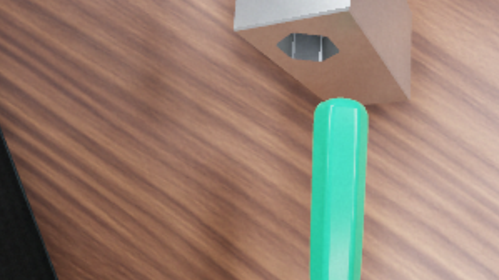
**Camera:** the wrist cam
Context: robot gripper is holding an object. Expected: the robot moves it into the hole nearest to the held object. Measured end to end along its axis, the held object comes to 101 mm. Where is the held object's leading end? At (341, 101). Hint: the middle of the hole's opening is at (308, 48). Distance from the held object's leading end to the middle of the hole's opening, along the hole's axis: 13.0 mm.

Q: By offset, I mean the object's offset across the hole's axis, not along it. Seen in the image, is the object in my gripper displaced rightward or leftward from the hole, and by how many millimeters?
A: Rightward, 8.1 mm
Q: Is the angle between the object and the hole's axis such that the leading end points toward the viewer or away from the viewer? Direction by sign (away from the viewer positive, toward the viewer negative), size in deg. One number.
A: -3
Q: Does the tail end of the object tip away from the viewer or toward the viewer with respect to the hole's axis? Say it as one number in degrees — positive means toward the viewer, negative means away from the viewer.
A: -3
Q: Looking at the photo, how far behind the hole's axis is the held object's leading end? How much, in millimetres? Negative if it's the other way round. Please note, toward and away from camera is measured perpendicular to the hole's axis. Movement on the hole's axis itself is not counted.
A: -2.7
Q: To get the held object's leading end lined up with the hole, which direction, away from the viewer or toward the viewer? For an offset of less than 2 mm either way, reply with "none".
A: Away
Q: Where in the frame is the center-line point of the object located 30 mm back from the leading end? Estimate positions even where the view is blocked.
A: (336, 241)
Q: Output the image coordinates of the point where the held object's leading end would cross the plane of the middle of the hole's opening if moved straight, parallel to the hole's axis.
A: (344, 45)
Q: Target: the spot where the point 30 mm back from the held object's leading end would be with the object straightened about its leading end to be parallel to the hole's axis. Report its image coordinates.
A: (335, 241)
